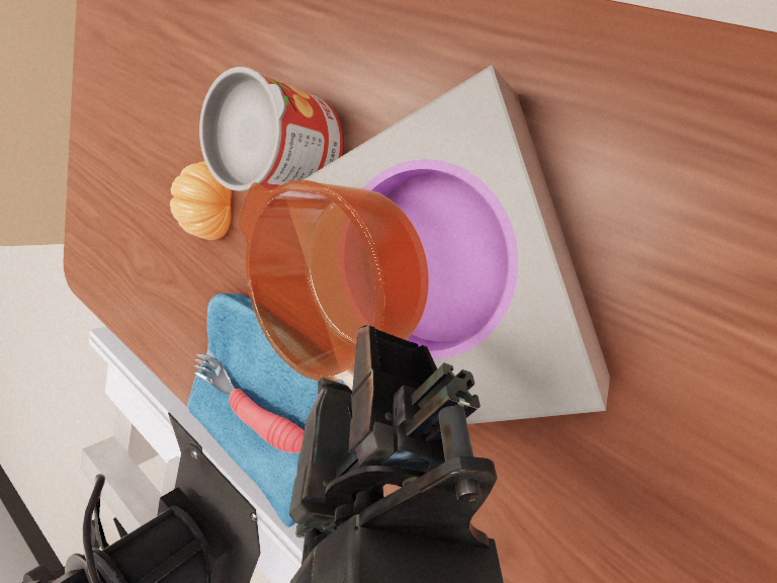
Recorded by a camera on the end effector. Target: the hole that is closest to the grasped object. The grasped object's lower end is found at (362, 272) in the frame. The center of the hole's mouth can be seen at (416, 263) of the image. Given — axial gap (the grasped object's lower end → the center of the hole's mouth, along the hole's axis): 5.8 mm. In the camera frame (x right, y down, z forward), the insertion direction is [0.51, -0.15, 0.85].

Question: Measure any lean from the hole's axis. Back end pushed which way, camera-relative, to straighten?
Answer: Toward the camera.
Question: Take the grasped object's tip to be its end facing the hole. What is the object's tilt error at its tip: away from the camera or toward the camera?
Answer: The tip is off by 8° toward the camera.
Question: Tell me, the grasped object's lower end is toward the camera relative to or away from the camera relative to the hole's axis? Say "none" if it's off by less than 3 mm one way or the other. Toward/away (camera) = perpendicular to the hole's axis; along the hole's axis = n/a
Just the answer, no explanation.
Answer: away
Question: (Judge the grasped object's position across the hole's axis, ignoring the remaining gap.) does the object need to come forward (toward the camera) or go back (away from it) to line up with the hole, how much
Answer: forward, 28 mm
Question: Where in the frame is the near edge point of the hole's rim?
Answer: (506, 246)
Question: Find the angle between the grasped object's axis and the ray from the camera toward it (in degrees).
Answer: 43
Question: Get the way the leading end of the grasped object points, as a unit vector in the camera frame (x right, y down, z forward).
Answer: [0.62, -0.18, 0.77]
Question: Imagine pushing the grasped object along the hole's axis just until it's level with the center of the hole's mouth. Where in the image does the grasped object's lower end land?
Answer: (368, 271)
